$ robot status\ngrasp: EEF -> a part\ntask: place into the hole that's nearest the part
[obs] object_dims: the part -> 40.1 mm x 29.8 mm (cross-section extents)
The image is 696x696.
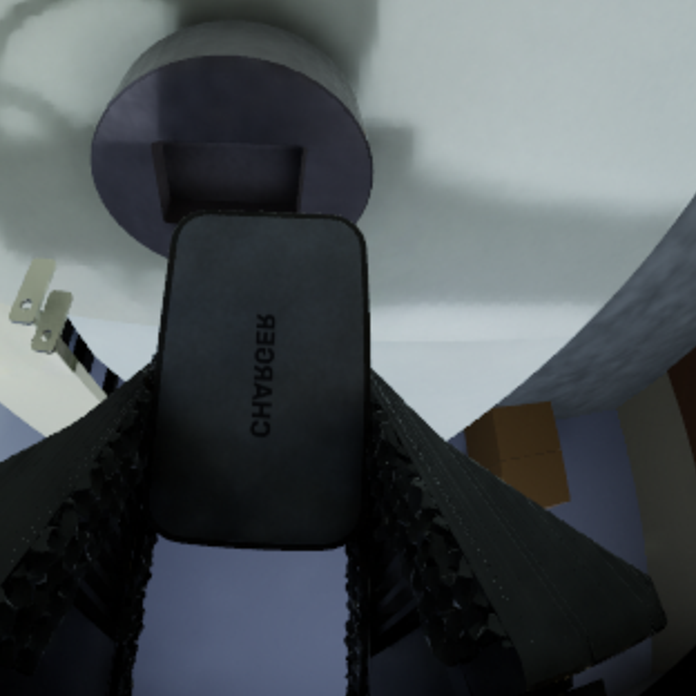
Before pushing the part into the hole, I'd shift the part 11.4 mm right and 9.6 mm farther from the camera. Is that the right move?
No. That move goes the wrong way. Tilt the part's rear end 17 deg closer to the camera, pivoting on its leading end. Move the part 11.4 mm left and 9.6 mm farther from the camera. Then guide it straight in.
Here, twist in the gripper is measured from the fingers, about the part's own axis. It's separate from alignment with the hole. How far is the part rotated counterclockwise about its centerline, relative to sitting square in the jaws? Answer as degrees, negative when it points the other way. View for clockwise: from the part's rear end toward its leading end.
0
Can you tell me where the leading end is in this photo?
[268, 239]
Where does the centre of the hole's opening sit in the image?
[228, 188]
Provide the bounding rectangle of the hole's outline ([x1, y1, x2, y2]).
[149, 141, 307, 229]
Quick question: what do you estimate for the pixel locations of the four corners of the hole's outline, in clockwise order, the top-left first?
[149, 141], [307, 146], [297, 229], [163, 223]
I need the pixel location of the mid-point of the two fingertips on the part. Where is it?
[262, 379]
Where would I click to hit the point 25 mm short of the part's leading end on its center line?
[264, 344]
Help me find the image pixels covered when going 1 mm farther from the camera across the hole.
2.5
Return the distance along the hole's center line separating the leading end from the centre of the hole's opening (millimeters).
27.2
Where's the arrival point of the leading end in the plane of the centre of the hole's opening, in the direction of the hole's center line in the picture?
[270, 166]
